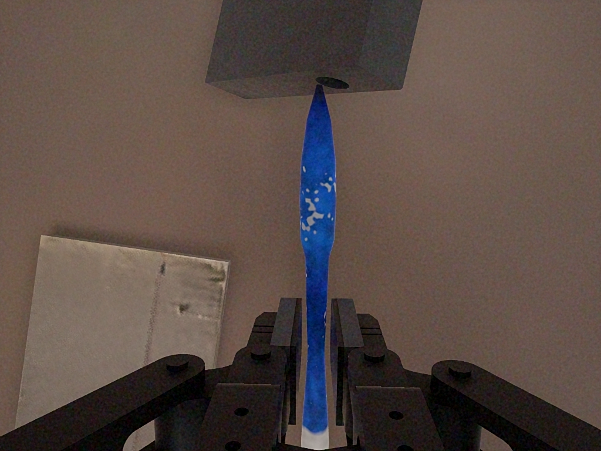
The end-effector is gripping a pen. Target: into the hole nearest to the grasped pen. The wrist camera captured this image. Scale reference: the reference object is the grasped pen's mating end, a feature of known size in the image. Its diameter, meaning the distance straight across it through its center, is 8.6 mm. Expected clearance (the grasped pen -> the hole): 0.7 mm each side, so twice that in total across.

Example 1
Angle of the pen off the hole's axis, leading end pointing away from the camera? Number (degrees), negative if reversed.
-13

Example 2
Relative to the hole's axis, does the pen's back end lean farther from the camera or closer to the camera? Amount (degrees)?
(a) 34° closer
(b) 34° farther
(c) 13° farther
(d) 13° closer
c

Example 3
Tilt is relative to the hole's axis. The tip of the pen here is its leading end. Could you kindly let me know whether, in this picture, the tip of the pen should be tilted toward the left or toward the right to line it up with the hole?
The tip should be tilted toward the right.

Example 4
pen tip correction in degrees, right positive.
12

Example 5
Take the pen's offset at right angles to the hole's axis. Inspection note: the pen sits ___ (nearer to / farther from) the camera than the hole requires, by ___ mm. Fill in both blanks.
Nearer to, 1.9 mm

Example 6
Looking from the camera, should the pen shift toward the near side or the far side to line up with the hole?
Far side

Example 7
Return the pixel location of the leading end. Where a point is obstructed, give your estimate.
(319, 84)

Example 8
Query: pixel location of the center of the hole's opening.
(332, 83)

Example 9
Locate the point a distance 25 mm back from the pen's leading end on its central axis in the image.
(318, 171)

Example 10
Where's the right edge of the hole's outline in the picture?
(349, 86)

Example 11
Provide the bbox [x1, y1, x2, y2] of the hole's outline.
[315, 76, 349, 89]

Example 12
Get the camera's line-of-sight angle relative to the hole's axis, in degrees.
74

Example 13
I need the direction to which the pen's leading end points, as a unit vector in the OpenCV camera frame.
[0.01, -0.97, -0.24]

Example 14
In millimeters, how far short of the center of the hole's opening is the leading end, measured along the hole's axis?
1.7 mm

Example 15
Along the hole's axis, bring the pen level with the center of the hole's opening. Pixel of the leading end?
(320, 78)
